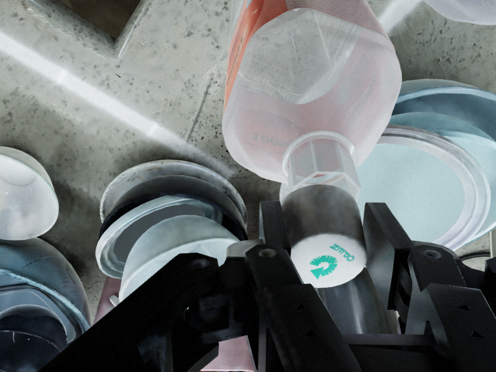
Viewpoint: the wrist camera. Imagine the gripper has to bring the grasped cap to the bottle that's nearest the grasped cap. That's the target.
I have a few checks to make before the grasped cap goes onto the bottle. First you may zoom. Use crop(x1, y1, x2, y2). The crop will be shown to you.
crop(220, 150, 370, 300)
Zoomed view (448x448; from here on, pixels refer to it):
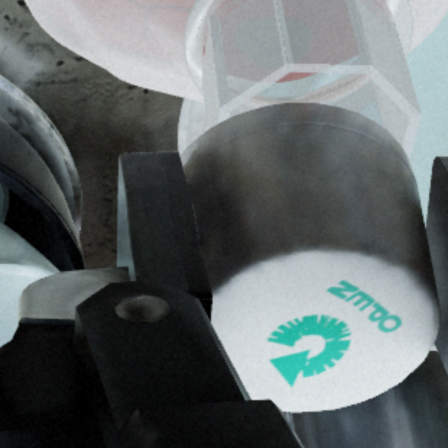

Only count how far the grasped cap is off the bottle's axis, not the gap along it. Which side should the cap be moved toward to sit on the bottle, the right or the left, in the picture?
right

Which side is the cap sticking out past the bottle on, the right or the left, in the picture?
left

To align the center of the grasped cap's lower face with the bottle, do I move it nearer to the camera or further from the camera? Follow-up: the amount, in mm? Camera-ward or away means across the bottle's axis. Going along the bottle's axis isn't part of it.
Nearer, 3.6 mm

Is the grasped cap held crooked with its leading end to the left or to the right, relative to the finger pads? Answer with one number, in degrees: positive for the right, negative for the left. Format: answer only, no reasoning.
0.2

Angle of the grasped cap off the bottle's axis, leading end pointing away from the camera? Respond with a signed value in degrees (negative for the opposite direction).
0.0

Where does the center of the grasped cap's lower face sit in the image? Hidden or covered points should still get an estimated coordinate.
(286, 198)

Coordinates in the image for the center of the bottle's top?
(314, 143)

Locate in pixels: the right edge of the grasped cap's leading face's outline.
(415, 177)

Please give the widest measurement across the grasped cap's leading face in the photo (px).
254 px

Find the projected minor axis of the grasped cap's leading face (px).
183 px

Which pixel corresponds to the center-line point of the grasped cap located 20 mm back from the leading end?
(306, 315)

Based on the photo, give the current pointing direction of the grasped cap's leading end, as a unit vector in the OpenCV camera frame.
[0.00, -0.64, 0.77]

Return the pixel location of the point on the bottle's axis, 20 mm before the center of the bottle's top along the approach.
(335, 254)

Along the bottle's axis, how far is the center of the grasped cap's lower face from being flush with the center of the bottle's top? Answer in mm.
5.6 mm

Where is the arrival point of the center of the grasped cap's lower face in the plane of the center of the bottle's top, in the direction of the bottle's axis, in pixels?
(282, 169)

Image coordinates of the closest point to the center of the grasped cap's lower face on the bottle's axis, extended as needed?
(320, 172)
